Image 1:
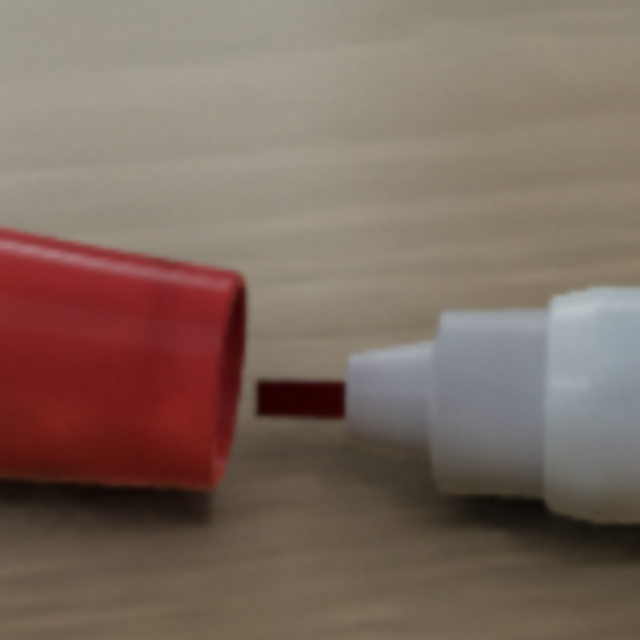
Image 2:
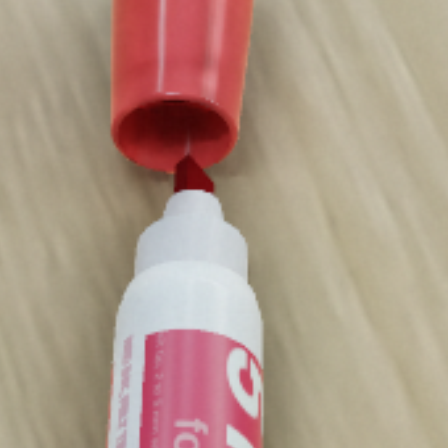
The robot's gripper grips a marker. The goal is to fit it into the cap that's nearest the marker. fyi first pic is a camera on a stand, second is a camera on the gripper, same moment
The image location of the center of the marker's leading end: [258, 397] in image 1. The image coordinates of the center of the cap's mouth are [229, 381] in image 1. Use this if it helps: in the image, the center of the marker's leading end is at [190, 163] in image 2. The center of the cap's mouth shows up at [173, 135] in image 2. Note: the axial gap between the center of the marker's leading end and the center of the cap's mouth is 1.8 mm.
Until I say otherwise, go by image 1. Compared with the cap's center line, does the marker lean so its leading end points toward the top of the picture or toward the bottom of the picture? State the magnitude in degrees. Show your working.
Leading end at [258, 397]
20 mm back along its center line: [541, 403]
If it were straight, that would be at [540, 430]
The difference has a component of 26.4 px toward the top of the picture
At about 14.29 px/mm, that's 26.4 / 14.29 = 1.8 mm
Its tail end leans asin(1.8 / 20) = 5° that way, so its leading end points toward the bottom of the picture
Answer: Down, 5 degrees
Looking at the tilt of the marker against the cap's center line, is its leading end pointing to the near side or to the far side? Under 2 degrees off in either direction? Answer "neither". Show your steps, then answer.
If it were straight, the marker would be seen about 84° from end-on
It's seen about 81° from end-on
Its tail end leans 84 - 81 = 3° to the near side, so its leading end points to the far side
Answer: Far side
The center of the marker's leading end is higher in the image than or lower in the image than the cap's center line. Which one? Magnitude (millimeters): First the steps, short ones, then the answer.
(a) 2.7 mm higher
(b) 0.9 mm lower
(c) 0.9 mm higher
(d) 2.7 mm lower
Leading end at [258, 397], cap at [229, 381]
Gap along the axis ≈ 1.8 mm
Pushed straight in, it lands at [233, 395]
Its miss has a component of 13.3 px toward the bottom of the picture
Scale that way ≈ 14.23 px/mm
Offset = 13.3 / 14.23 = 0.9 mm
Answer: b
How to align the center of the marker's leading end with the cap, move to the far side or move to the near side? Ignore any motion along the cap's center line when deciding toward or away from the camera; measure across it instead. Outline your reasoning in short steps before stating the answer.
Image 1: leading end at [258, 397], cap at [229, 381]
Image 2: leading end at [190, 163], cap at [173, 135]
Let g be the gap along the axis, d the offset away from image 1's camera, and s the offset downward in image 1
s ≈ 0.9 mm
In image 1 it looks 2.2 mm out along the axis: 0.99 g + 0.12 d = 2.2
In image 2 it looks 2.1 mm across the axis (right is positive): 0.8 d - 0.61 s = 2.1
Solving: g = 1.8 mm, d = 3.3 mm
Answer: Near side
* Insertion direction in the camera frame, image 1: [-0.99, -0.11, 0.09]
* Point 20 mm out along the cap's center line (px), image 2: [164, 278]
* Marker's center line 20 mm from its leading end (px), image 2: [184, 295]
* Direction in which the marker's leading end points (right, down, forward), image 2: [0.05, -0.86, 0.51]
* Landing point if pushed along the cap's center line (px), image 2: [190, 151]
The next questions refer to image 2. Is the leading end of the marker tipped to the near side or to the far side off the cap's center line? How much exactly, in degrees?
Far side, 6 degrees
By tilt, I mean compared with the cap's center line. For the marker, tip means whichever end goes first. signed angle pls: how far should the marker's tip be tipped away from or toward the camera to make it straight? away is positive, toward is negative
-6°
